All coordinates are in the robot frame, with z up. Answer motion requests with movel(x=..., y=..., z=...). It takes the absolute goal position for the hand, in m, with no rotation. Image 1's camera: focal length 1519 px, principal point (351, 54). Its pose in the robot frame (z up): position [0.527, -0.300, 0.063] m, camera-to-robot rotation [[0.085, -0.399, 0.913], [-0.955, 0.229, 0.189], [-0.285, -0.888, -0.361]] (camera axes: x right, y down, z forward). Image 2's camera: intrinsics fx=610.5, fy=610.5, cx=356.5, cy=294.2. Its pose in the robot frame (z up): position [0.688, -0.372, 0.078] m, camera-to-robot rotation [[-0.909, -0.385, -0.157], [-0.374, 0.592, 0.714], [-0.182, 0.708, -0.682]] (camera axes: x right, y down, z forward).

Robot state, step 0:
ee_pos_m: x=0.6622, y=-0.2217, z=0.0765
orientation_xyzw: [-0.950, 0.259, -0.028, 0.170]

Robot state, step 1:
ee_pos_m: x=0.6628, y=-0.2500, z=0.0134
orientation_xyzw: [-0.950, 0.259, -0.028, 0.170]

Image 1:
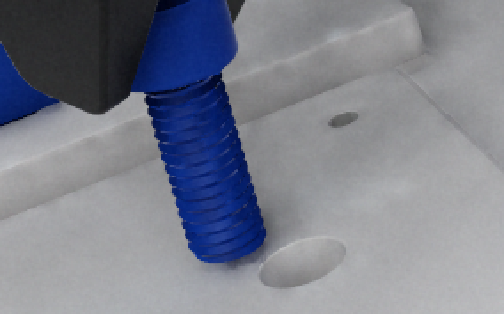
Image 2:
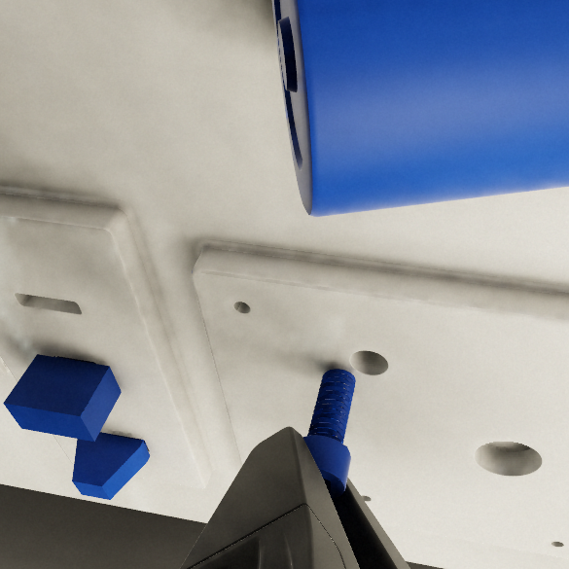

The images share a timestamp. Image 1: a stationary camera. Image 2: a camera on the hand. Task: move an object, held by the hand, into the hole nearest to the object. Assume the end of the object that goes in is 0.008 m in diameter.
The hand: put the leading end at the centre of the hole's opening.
movel(x=0.6587, y=-0.2579, z=0.0118)
